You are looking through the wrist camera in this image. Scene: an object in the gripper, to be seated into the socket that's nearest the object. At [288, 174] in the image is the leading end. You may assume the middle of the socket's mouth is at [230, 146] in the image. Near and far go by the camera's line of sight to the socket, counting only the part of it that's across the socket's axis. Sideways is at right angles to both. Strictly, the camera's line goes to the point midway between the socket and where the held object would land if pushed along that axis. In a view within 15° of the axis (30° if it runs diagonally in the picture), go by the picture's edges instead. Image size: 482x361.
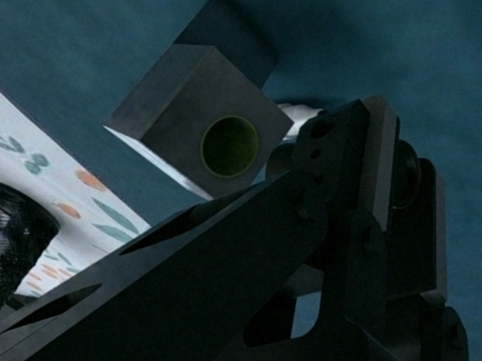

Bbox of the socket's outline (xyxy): [202, 117, 256, 175]
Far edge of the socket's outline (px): [254, 155]
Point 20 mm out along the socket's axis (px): [260, 156]
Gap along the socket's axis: 36.1 mm
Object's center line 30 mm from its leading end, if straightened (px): [355, 198]
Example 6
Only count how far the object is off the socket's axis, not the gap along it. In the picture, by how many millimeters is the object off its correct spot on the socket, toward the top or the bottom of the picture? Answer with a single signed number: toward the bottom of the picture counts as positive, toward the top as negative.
+2.0 mm
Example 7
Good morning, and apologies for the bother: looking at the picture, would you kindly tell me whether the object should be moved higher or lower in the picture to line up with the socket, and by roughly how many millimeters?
Higher, by 2.0 mm
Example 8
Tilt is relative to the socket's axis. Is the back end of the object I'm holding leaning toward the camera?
No.
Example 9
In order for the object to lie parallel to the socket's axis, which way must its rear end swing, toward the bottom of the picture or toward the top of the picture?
Down
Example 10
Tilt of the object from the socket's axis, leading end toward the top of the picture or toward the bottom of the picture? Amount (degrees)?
Down, 13°
